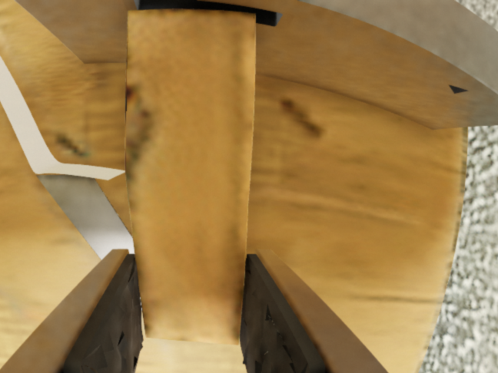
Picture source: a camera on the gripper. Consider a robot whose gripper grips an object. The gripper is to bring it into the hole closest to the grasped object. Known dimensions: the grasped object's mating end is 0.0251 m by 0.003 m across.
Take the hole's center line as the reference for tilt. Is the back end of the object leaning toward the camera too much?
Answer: No

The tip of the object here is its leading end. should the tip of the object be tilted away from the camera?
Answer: yes

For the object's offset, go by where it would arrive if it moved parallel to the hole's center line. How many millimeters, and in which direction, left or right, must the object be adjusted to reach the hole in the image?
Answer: 3.2 mm, right

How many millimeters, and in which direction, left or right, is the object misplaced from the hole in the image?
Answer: 3.2 mm, left

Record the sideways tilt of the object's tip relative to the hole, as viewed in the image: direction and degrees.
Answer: Left, 6°
